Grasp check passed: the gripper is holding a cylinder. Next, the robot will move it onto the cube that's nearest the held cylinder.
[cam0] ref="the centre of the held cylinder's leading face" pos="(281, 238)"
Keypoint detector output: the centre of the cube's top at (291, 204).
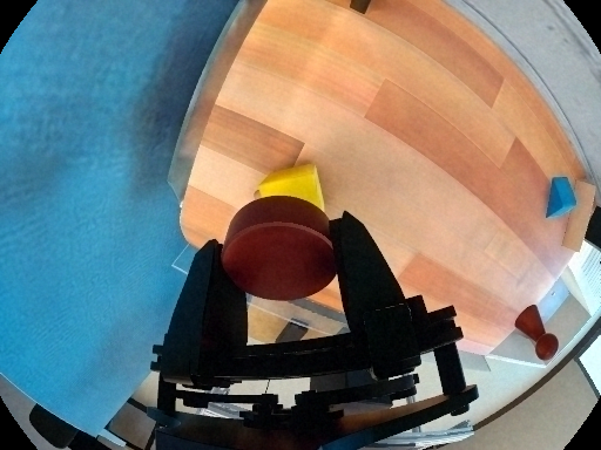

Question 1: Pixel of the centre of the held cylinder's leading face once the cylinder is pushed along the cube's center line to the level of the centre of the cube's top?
(291, 208)
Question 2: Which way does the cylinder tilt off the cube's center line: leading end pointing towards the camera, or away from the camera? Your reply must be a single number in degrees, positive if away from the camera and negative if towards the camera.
-12.1
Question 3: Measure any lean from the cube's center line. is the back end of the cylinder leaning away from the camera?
yes
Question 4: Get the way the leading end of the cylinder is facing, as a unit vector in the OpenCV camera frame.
[-0.03, -0.64, 0.77]
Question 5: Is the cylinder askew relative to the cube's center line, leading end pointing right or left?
left
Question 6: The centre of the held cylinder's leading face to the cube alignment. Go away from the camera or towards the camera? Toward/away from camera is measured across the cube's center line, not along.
towards
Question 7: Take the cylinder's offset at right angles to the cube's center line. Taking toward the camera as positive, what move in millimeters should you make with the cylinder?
2.0 mm
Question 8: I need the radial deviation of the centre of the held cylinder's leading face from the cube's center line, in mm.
2.1
